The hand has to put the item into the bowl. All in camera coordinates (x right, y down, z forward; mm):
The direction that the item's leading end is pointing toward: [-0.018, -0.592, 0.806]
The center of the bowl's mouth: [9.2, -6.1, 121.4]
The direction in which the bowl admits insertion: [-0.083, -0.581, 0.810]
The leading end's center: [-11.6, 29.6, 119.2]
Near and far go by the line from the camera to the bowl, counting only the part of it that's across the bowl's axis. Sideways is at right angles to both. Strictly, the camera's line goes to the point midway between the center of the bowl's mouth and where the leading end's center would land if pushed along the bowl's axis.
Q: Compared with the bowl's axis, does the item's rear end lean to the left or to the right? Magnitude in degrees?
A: 4° left
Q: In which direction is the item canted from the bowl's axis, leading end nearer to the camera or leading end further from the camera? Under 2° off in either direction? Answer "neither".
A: neither
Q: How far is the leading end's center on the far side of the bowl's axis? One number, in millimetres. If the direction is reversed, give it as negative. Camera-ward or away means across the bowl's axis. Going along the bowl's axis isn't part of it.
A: +25.9
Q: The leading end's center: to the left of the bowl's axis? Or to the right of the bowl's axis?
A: Left
